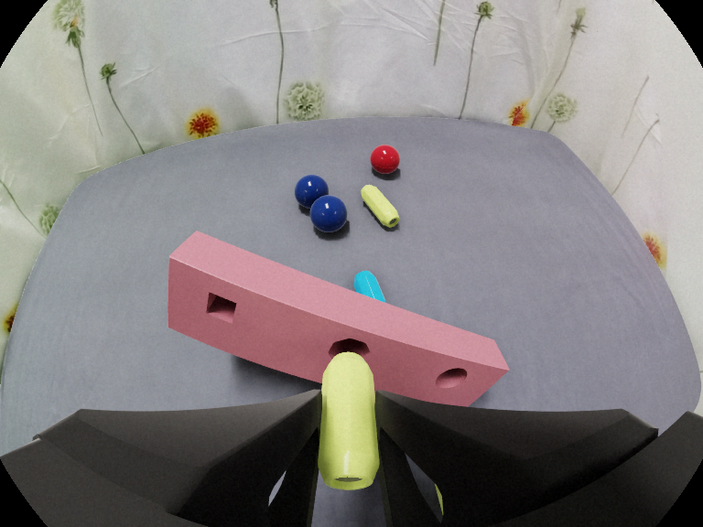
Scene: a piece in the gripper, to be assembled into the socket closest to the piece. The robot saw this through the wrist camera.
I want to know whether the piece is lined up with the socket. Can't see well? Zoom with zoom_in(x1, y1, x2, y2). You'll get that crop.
zoom_in(170, 197, 500, 527)
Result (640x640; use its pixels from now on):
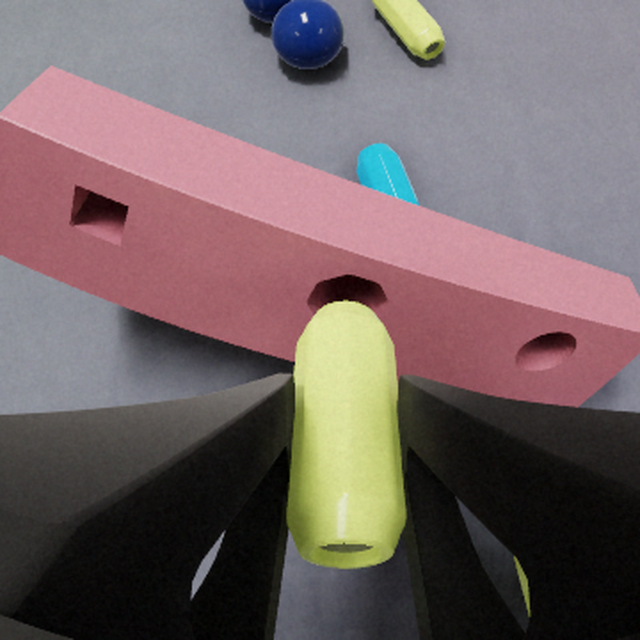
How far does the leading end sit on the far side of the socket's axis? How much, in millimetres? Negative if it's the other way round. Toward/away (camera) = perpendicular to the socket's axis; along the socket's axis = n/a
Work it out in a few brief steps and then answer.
Leading end at [345, 323], socket at [347, 302]
Gap along the axis ≈ 15.8 mm
Pushed straight in, it lands at [345, 271]
Its miss has a component of 31.4 px closer to the camera
Scale that way ≈ 2.85 px/mm
Offset = 31.4 / 2.85 = 11.0 mm
Answer: -11.0
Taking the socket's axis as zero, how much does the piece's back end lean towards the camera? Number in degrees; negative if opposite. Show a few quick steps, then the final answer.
If it were straight, the piece would be seen about 50° from end-on
It's seen about 45° from end-on
Its back end leans 50 - 45 = 5° closer to the camera, so its leading end points farther from the camera
Answer: 5
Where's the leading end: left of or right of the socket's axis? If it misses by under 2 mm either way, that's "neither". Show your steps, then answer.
Leading end at [345, 323], socket at [347, 302]
Gap along the axis ≈ 15.8 mm
Pushed straight in, it lands at [345, 271]
Its miss has a component of 2.4 px left
Scale that way ≈ 4.22 px/mm
Offset = 2.4 / 4.22 = 0.6 mm
Answer: neither
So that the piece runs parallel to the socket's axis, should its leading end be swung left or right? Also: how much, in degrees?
0 degrees
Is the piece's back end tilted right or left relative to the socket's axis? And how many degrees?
0 degrees
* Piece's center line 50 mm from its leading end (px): [346, 547]
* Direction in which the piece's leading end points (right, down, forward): [-0.01, -0.40, 0.91]
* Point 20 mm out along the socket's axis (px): [348, 369]
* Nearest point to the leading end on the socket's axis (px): [348, 354]
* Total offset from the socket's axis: 11.0 mm
